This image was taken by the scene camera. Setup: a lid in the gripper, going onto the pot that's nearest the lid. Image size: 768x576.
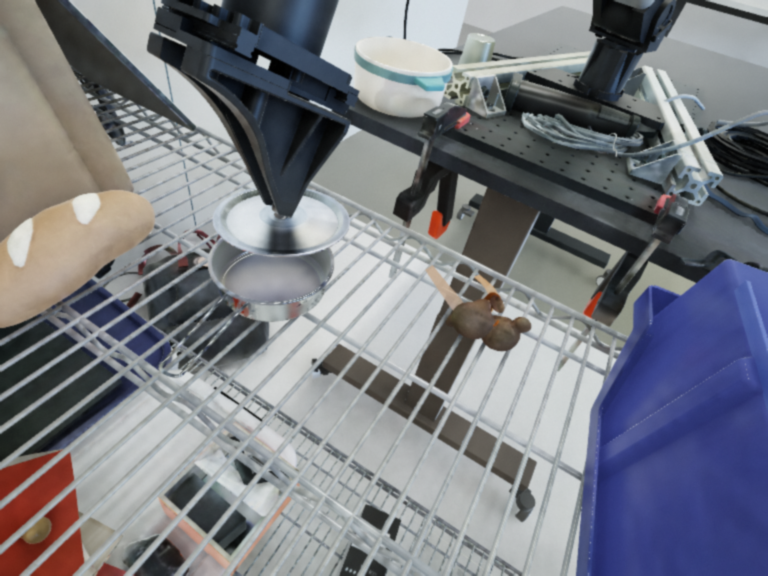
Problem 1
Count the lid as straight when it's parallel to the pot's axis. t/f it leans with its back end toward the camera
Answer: false
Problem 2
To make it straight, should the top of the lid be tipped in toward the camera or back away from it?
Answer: It should be tipped 6 degrees in toward the camera.
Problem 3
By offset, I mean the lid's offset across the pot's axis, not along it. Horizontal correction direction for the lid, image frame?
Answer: left
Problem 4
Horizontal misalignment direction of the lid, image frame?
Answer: right
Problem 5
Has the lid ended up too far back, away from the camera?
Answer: Yes
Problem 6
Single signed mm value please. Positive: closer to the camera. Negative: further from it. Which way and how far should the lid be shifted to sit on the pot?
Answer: 2.8
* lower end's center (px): [283, 220]
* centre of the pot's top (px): [273, 258]
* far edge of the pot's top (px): [273, 220]
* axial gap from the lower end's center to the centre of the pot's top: 35.7 mm
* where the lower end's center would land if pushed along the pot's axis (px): [283, 255]
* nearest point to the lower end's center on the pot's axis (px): [272, 222]
